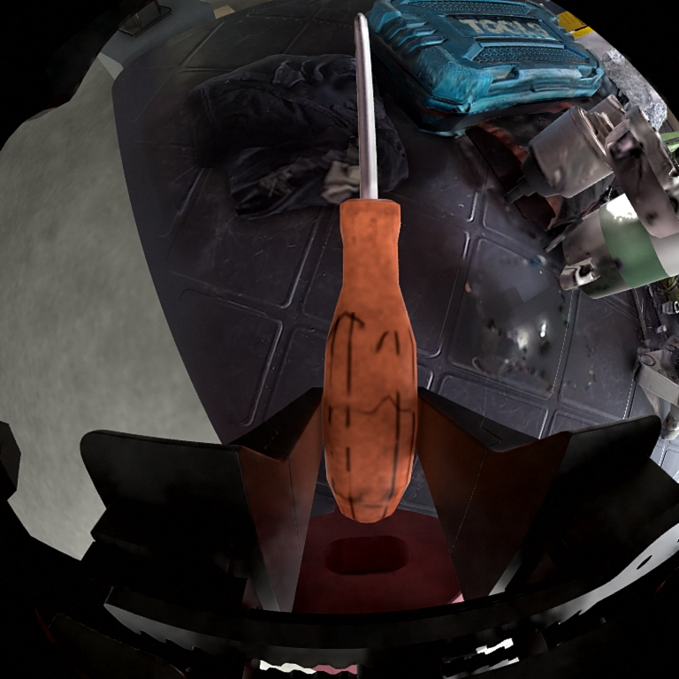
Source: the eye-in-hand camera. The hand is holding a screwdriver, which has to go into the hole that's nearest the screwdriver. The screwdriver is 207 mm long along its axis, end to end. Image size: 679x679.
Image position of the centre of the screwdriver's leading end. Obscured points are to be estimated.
(366, 514)
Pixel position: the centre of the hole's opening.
(366, 553)
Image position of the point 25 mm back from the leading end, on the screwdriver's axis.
(368, 457)
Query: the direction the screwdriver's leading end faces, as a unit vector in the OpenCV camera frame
[0.01, 1.00, 0.10]
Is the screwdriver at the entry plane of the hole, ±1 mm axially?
no
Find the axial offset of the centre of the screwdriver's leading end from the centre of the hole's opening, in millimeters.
12.6
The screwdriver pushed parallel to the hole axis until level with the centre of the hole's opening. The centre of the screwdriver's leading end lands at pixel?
(367, 541)
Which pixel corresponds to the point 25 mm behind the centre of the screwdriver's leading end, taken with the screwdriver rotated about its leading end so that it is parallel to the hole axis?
(364, 453)
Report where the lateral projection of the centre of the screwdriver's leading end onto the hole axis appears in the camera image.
(365, 526)
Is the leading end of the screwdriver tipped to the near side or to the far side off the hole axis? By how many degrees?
8.1° to the far side
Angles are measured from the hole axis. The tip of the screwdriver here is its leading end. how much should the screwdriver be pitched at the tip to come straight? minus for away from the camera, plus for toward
+8.1°
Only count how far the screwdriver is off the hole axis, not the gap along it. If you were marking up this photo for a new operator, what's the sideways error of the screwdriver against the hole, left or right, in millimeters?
Right, 0.6 mm
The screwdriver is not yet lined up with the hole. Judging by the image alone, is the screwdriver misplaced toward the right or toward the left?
Toward the right
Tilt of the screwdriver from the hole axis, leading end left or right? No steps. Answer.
left
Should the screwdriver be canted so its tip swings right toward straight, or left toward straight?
Right
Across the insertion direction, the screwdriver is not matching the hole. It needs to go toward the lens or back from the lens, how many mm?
Toward the lens, 8.5 mm.
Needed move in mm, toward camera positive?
8.5 mm
